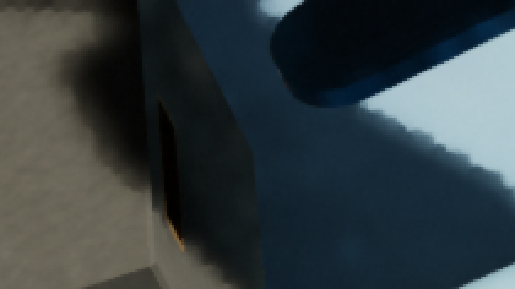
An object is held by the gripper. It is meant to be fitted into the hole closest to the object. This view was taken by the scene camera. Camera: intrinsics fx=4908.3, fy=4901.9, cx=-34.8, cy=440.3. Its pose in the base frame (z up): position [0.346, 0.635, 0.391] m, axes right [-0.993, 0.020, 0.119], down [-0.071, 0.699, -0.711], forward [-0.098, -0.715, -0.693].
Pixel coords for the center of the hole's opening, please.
(170, 170)
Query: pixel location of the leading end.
(279, 74)
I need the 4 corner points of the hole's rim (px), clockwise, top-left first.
(157, 96), (174, 128), (183, 247), (166, 214)
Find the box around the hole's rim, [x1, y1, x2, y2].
[157, 96, 183, 247]
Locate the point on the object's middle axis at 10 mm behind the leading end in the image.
(375, 29)
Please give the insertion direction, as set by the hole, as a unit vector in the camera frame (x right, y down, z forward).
[-0.92, 0.29, 0.26]
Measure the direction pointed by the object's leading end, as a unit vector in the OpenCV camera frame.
[-0.90, 0.43, 0.04]
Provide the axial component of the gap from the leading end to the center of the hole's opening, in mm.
13
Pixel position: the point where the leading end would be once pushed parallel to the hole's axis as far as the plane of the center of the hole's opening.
(153, 116)
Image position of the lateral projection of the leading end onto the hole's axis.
(296, 129)
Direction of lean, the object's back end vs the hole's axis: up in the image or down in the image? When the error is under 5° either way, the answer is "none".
up
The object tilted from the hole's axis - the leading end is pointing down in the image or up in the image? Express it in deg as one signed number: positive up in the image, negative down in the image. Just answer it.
-7
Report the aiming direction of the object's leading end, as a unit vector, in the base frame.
[0.86, 0.25, -0.44]
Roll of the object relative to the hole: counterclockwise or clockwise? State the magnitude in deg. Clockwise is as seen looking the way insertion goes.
1° clockwise
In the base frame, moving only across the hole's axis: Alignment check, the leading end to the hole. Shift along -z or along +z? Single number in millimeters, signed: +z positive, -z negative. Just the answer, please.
-3
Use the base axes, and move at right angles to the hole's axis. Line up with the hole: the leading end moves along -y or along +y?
+y
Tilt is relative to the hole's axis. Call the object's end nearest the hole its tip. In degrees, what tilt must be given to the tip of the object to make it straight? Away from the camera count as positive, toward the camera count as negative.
+13°
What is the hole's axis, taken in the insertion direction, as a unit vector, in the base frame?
[0.87, 0.00, -0.50]
